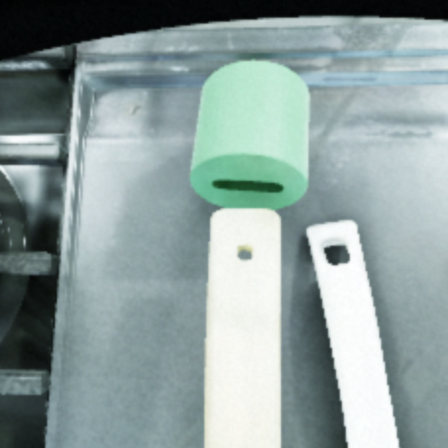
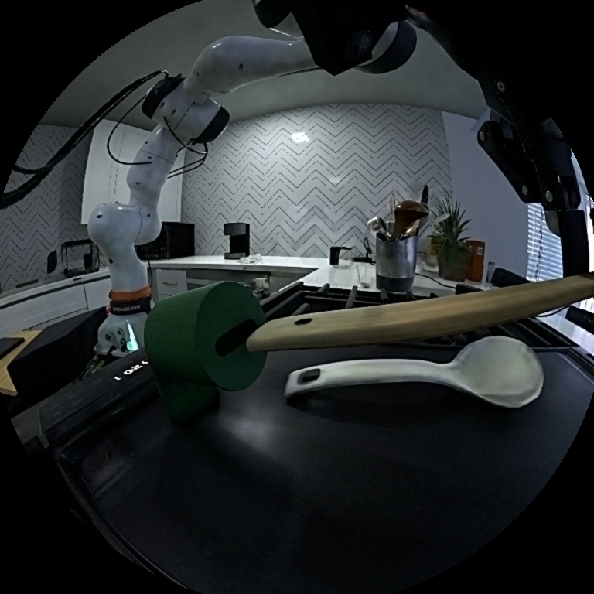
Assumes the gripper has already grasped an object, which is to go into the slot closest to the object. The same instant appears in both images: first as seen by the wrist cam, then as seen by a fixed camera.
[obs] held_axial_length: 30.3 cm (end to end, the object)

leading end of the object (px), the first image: [245, 211]
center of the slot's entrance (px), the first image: [247, 185]
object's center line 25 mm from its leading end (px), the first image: [245, 273]
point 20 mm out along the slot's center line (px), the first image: [243, 232]
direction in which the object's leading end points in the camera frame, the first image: [0.04, -0.92, 0.40]
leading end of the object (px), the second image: [260, 334]
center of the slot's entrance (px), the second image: [238, 335]
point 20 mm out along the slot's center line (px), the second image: [280, 333]
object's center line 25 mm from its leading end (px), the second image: [324, 328]
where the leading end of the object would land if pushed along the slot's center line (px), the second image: [238, 335]
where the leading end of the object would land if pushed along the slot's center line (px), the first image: [247, 185]

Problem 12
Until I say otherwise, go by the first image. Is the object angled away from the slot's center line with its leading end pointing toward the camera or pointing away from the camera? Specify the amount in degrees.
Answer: 1 degree toward

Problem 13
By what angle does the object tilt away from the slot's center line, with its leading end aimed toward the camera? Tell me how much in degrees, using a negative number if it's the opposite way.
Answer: 1

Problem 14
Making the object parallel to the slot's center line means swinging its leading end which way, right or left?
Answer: right

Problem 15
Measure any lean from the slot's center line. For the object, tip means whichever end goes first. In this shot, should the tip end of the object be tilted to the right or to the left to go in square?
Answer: It should be tilted to the right.
